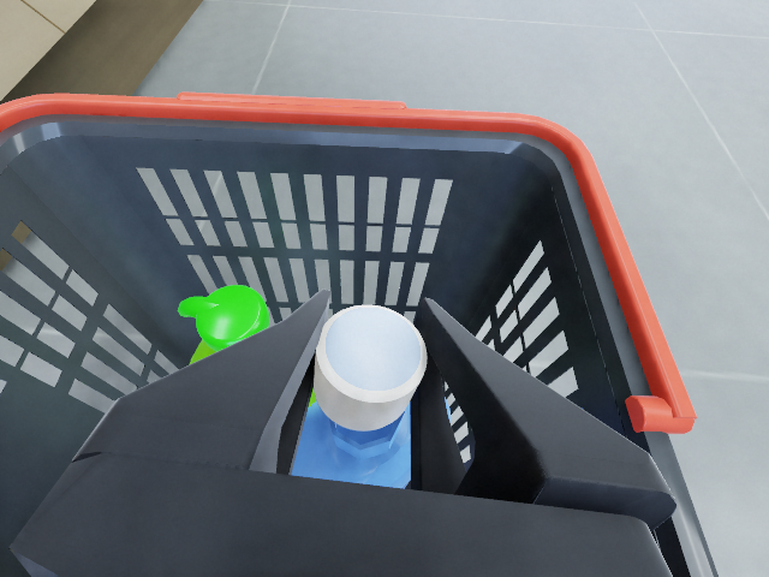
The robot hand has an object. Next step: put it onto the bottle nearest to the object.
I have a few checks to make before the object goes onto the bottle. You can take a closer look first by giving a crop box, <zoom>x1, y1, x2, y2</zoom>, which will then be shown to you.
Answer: <zoom>230, 300, 420, 490</zoom>
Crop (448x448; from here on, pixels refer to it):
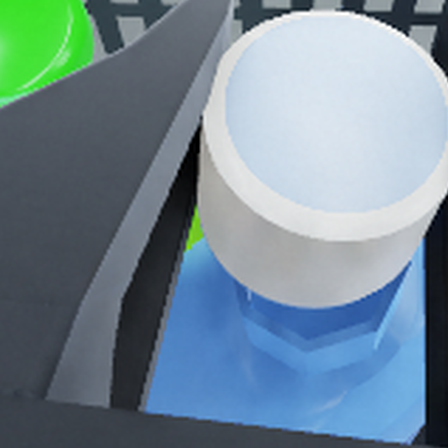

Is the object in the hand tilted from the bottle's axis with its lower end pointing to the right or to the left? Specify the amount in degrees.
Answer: 8 degrees left

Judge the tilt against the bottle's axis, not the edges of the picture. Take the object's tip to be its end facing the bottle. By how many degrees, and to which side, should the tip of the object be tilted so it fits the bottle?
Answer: 8° to the right

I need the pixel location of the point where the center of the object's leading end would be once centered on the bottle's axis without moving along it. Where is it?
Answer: (318, 242)

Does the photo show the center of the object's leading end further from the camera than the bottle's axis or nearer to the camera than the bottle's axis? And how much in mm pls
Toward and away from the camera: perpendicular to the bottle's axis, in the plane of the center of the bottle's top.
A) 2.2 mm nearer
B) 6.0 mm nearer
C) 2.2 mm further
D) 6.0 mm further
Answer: D

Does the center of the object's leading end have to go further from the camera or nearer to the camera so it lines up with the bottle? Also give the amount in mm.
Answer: 6.0 mm nearer

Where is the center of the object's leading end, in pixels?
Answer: (312, 195)

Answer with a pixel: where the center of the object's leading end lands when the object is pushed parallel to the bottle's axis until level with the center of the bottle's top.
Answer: (312, 208)

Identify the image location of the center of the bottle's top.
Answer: (318, 253)

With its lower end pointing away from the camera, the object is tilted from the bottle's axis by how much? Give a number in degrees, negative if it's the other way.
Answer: -8

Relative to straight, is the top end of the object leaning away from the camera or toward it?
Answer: It leans 8 degrees away from the camera.

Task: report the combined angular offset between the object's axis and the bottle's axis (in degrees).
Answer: 11
